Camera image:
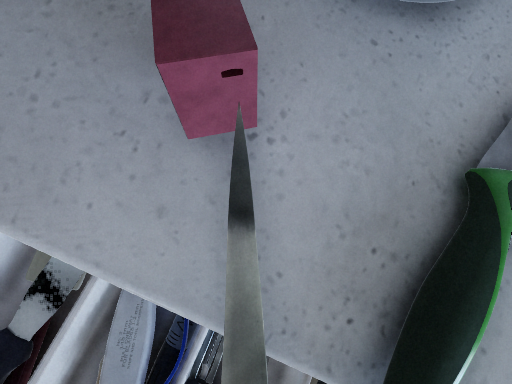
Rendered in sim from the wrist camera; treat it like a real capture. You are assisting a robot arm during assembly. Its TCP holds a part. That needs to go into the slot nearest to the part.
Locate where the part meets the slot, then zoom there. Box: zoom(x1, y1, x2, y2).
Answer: zoom(180, 50, 350, 220)
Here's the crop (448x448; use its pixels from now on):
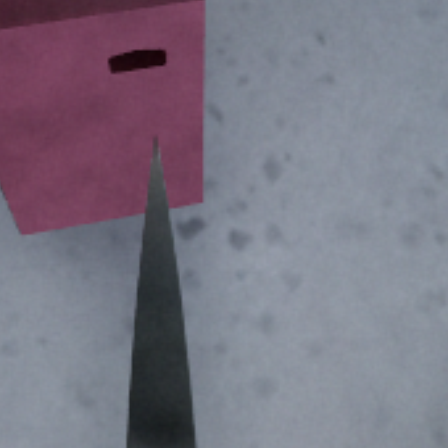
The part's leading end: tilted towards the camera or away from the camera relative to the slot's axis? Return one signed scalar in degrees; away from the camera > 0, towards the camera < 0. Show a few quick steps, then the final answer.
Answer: If it were straight, the part would be seen about 44° from end-on
It's seen about 52° from end-on
Its rear end leans 52 - 44 = 8° away from the camera, so its leading end points towards the camera
So: -8
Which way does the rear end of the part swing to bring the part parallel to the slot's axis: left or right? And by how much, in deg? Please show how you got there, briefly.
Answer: Leading end at (155, 136)
20 mm back along its center line: (158, 340)
If it were straight, that would be at (205, 319)
The difference has a component of 52.0 px left
At about 12.37 px/mm, that's 52.0 / 12.37 = 4.2 mm
Its rear end leans asin(4.2 / 20) = 12° that way, so its leading end points right
So: Right, 12°
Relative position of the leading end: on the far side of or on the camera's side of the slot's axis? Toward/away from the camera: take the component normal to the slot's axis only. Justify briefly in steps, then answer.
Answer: Leading end at (155, 136), slot at (137, 59)
Gap along the axis ≈ 5.3 mm
Pushed straight in, it lands at (145, 96)
Its miss has a component of 37.7 px away from the camera
Scale that way ≈ 9.32 px/mm
Offset = 37.7 / 9.32 = 4.0 mm
So: Far side
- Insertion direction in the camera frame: [-0.23, -0.88, 0.41]
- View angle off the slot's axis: 38°
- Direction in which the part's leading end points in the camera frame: [-0.03, -0.96, 0.28]
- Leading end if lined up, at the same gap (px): (148, 100)
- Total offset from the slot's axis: 4.1 mm
